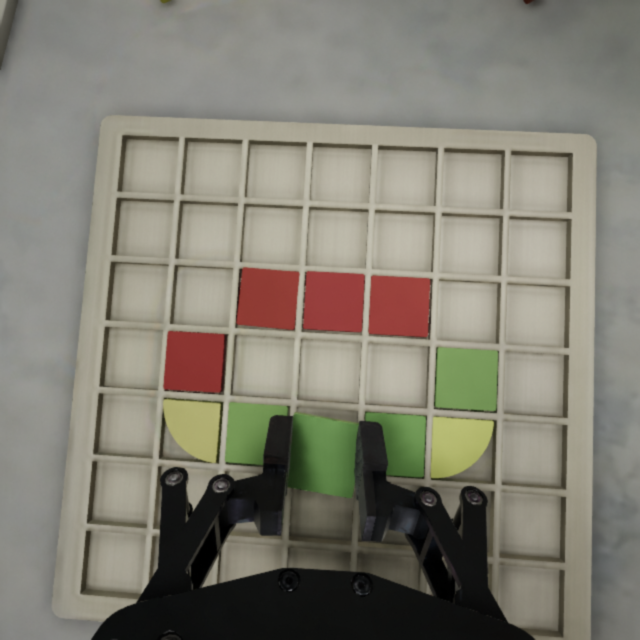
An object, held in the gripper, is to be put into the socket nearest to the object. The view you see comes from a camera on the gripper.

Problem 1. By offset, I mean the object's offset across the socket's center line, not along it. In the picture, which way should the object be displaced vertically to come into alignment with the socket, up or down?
Down
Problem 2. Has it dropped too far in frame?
No
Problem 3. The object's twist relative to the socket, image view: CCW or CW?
CW
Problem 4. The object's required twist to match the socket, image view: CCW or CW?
CCW
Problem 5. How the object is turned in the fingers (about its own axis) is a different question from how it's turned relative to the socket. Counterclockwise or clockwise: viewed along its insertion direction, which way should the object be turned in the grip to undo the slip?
It should be turned counterclockwise in the grip.
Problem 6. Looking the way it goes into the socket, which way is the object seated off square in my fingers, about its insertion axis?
Clockwise
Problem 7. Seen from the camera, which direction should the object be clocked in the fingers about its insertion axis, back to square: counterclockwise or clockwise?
counterclockwise
